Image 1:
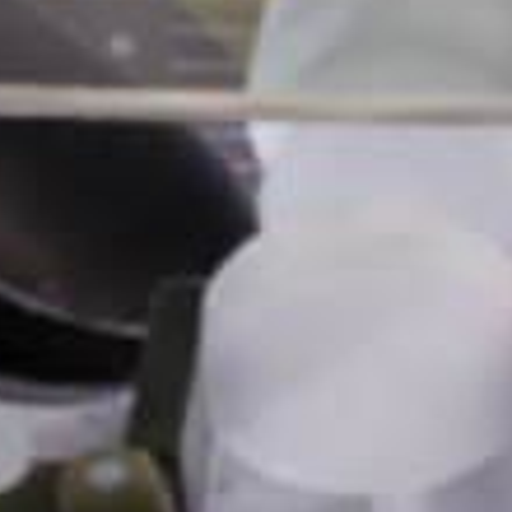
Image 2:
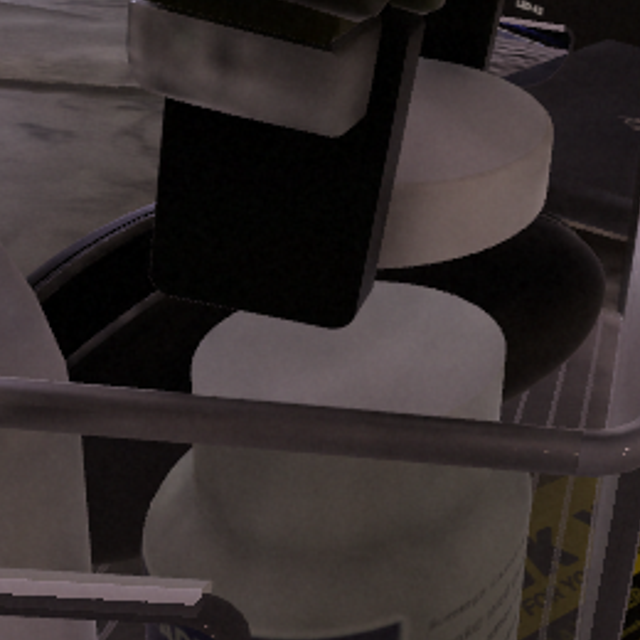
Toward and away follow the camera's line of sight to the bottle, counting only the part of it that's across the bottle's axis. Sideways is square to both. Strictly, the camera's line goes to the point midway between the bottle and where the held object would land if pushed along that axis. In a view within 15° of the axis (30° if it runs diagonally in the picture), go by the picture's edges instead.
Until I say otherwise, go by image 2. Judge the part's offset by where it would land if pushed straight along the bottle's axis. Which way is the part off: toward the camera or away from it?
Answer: Away from the camera, 1.9 mm.
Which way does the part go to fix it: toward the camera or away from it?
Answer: Toward the camera, 1.9 mm.
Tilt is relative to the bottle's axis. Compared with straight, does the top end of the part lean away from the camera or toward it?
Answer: toward
